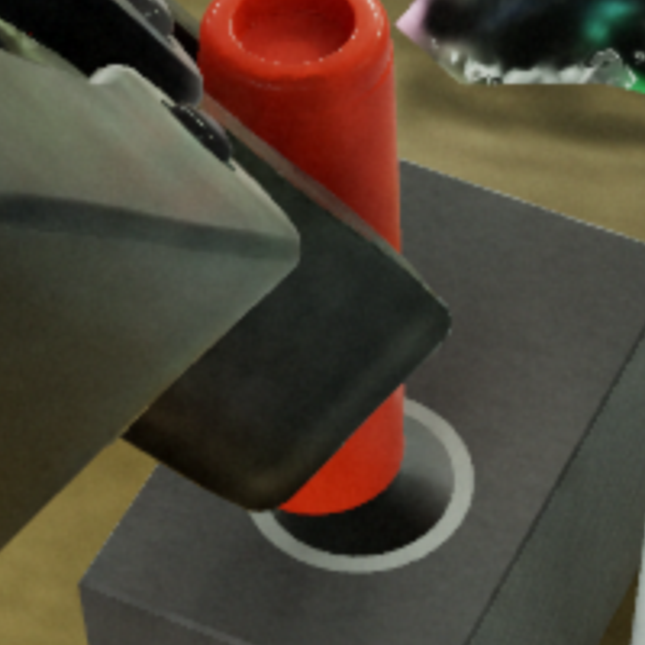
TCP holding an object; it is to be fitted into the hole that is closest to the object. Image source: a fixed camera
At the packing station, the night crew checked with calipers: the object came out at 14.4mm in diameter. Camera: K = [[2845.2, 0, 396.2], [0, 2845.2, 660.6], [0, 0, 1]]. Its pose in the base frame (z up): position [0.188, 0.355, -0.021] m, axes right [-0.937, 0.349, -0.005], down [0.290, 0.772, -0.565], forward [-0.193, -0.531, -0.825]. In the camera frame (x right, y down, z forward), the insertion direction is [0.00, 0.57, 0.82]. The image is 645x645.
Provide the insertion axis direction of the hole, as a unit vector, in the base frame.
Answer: [0.00, 0.00, -1.00]
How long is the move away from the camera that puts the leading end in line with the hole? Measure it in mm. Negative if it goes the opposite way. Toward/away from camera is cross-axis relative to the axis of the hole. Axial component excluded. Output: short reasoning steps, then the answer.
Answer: Leading end at (317, 449), hole at (358, 479)
Gap along the axis ≈ 6.1 mm
Pushed straight in, it lands at (319, 495)
Its miss has a component of 14.4 px closer to the camera
Scale that way ≈ 9.36 px/mm
Offset = 14.4 / 9.36 = 1.5 mm
Answer: +1.5
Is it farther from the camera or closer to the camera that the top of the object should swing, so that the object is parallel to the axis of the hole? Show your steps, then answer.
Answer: If it were straight, the object would be seen about 39° from end-on
It's seen about 42° from end-on
Its top leans 42 - 39 = 3° farther from the camera, so its leading end points closer to the camera
Answer: closer
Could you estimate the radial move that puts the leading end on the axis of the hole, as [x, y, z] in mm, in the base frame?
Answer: [-3.7, -0.4, 0.0]
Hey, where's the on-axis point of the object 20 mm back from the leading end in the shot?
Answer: (307, 276)
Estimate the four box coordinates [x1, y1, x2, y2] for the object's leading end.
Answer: [229, 385, 404, 516]
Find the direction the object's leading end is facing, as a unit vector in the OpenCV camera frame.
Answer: [0.01, 0.61, 0.79]
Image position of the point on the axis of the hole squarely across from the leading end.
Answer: (357, 433)
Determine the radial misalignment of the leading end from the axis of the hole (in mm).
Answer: 3.7
